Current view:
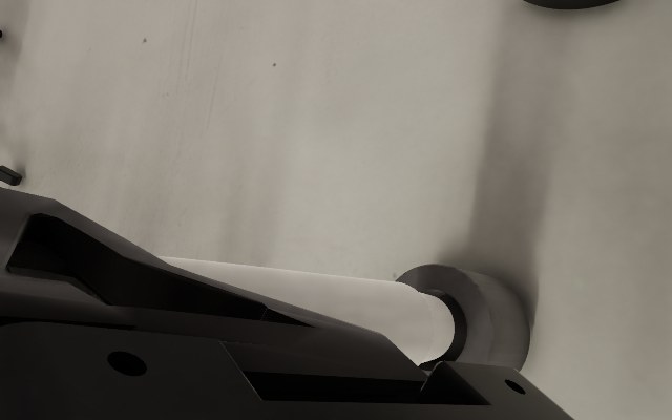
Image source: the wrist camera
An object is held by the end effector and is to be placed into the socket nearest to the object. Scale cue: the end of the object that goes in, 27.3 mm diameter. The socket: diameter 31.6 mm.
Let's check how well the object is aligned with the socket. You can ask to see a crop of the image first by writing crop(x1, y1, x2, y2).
crop(320, 180, 560, 420)
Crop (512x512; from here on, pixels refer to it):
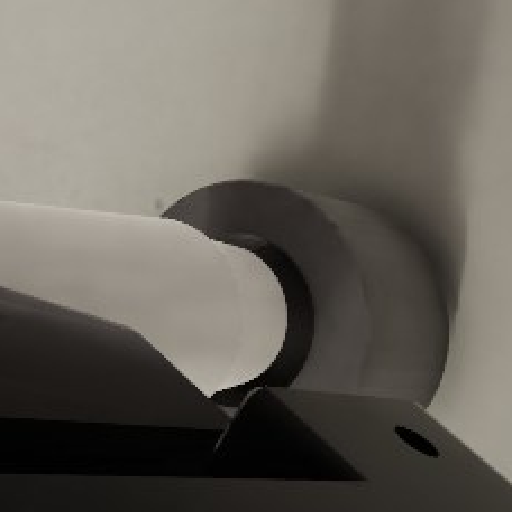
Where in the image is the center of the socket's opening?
(235, 319)
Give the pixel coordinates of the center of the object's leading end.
(227, 314)
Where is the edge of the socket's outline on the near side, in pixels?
(314, 327)
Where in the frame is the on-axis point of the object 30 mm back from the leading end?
(133, 316)
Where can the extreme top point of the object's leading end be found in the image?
(230, 245)
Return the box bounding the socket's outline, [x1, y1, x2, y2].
[162, 233, 314, 407]
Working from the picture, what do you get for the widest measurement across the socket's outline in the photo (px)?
174 px
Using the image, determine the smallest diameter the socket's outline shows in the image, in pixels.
152 px
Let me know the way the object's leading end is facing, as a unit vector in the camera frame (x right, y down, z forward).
[0.60, 0.13, 0.79]
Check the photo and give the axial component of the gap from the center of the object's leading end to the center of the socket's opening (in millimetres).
13.5 mm
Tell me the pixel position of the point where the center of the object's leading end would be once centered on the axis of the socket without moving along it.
(198, 316)
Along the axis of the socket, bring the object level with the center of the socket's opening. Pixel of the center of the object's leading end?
(264, 318)
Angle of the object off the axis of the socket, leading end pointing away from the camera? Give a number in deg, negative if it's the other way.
0
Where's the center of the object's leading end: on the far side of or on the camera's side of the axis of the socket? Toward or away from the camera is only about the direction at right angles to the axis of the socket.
camera's side
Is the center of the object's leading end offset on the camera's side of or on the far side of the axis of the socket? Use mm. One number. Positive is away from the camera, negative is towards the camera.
-5.8
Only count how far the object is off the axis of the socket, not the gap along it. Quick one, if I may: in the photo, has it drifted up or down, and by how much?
Up, 0.8 mm
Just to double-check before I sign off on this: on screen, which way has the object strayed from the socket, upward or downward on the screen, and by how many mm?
Upward, 0.8 mm
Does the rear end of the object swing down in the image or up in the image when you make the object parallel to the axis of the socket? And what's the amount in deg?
up, 3 degrees
